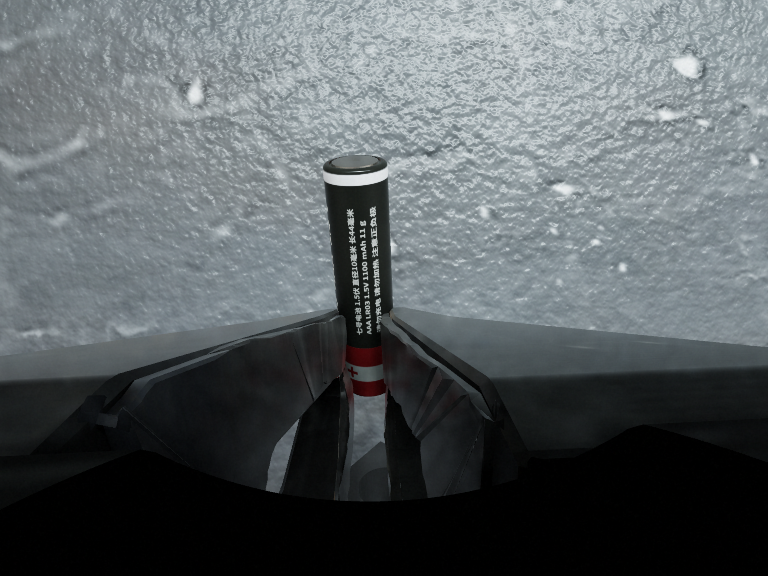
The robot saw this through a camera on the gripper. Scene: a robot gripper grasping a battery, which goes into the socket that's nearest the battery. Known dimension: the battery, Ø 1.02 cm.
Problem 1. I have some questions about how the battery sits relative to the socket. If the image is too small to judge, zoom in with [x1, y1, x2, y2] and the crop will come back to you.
[180, 100, 650, 570]
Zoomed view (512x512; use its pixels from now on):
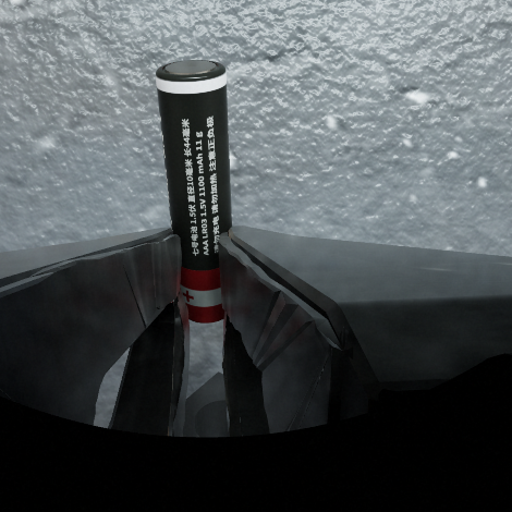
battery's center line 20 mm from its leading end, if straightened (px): (201, 209)

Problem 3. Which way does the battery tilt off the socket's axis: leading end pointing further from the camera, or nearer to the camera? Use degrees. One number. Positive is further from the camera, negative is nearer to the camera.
7

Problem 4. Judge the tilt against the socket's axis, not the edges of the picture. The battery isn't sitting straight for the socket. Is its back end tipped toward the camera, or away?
Toward
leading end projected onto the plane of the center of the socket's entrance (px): (214, 429)
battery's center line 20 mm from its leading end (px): (201, 215)
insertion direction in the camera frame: [0.04, 0.93, 0.36]
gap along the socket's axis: 28 mm
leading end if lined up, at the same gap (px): (217, 304)

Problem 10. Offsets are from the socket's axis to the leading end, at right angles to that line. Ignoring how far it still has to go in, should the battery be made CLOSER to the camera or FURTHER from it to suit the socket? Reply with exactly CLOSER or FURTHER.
FURTHER

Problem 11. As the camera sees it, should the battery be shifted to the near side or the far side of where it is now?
the far side
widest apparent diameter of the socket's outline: 60 px
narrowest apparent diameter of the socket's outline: 44 px
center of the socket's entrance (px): (223, 421)
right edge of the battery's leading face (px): (234, 309)
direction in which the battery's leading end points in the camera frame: [0.04, 0.88, 0.47]

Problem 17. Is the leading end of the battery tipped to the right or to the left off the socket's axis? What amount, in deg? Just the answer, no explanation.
0°
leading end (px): (207, 311)
